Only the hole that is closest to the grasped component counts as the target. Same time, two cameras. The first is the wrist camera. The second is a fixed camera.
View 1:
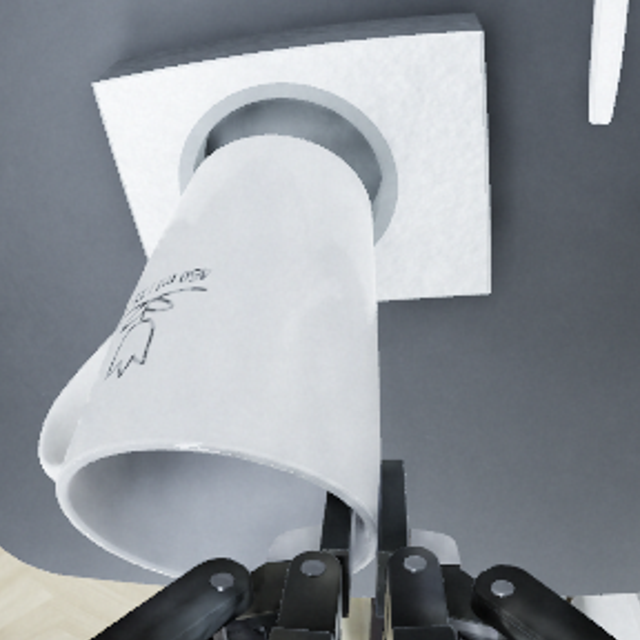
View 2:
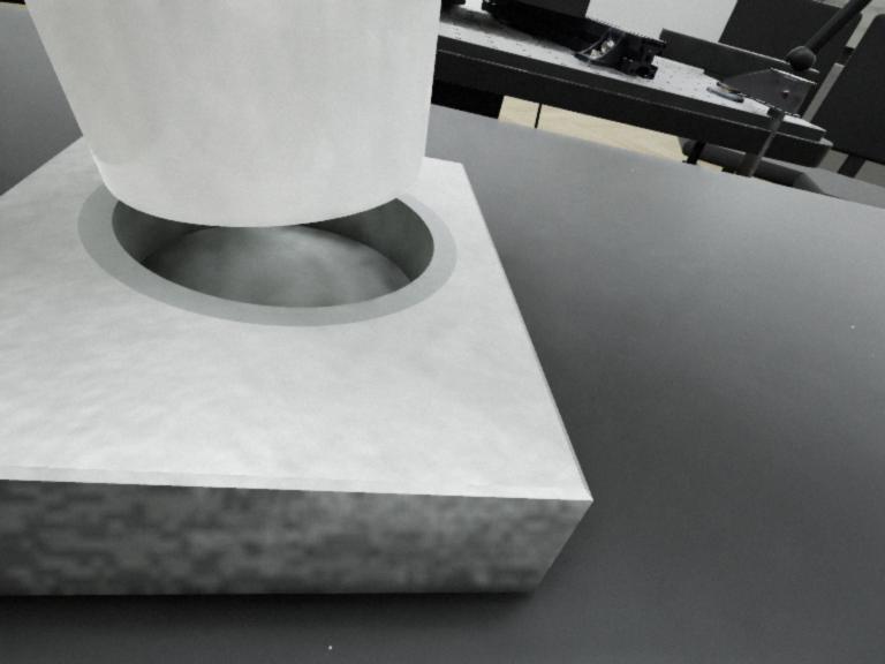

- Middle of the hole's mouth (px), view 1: x=286, y=187
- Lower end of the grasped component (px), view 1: x=278, y=211
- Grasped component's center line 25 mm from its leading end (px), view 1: x=269, y=256
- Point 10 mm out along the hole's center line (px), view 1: x=283, y=199
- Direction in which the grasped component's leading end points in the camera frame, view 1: [0.04, -0.78, 0.62]
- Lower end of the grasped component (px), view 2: x=275, y=166
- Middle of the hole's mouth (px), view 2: x=287, y=219
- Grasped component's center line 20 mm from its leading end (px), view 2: x=261, y=71
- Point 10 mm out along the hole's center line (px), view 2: x=289, y=180
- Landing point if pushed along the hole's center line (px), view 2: x=274, y=214
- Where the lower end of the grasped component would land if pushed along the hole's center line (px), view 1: x=283, y=195
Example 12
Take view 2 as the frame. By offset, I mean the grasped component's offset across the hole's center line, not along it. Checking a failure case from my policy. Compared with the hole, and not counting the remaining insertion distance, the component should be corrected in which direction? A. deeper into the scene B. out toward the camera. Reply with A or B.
B
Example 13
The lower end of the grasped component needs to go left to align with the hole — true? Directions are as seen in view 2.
No
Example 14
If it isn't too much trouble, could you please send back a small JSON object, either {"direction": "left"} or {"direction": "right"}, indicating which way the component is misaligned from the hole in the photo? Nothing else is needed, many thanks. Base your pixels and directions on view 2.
{"direction": "left"}
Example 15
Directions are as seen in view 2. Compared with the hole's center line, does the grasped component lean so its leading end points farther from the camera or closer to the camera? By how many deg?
3 deg closer
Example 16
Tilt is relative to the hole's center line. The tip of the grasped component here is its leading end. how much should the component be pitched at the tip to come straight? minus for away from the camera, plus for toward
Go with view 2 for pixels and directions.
-3°
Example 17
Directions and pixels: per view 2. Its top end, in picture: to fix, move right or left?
right
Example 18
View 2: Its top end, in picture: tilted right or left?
left
